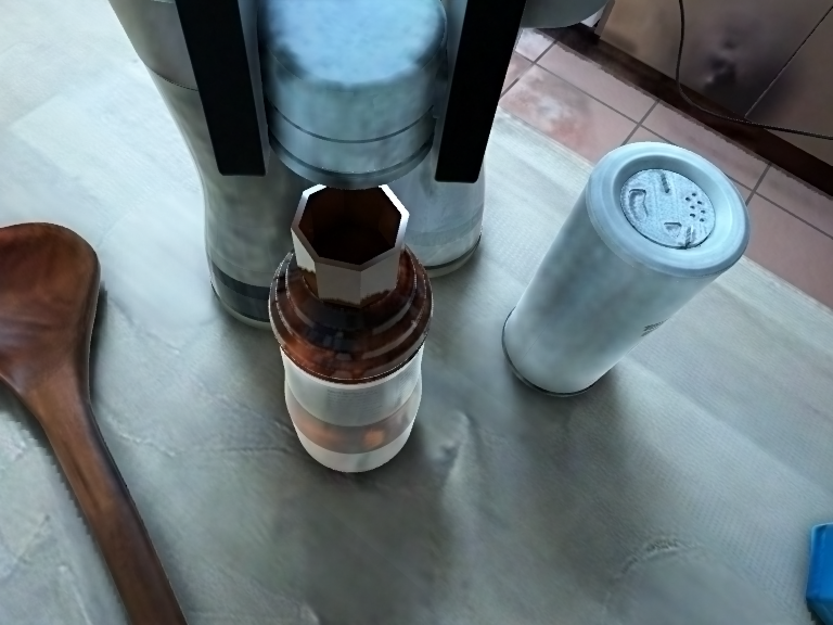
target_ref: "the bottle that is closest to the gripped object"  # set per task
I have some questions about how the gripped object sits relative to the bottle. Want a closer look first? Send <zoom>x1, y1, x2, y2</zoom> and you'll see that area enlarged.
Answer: <zoom>60, 0, 530, 470</zoom>
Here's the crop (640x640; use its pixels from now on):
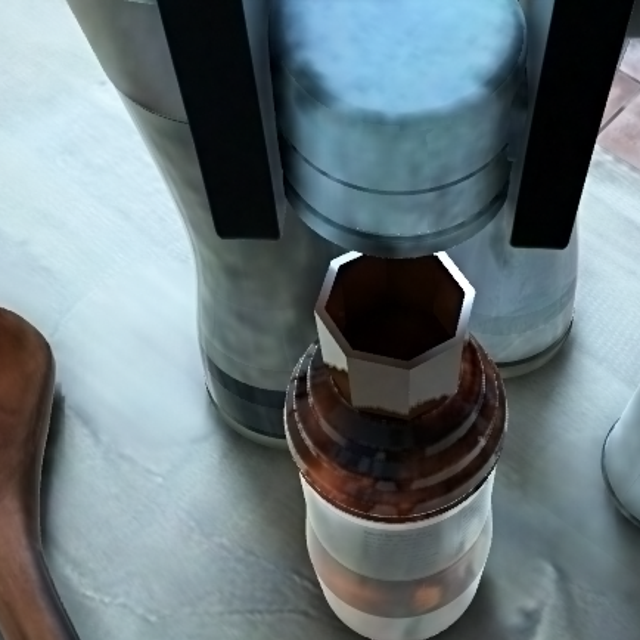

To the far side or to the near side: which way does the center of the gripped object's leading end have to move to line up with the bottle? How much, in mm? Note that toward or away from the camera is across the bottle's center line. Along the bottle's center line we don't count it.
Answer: 4.0 mm to the near side

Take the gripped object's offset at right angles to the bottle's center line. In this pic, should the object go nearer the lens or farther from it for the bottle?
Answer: Nearer

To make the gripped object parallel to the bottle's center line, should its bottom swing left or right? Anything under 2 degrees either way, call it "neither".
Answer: neither

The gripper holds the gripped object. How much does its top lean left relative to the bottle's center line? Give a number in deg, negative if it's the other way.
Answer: -1

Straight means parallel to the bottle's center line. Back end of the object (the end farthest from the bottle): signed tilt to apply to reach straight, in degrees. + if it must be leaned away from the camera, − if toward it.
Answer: 2°
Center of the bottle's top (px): (396, 300)
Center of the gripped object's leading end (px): (397, 163)
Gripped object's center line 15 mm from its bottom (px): (398, 64)
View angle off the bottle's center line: 35 degrees
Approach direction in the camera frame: [-0.10, 0.44, 0.90]
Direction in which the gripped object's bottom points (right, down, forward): [-0.11, 0.40, 0.91]
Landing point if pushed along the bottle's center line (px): (398, 278)
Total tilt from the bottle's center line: 2 degrees
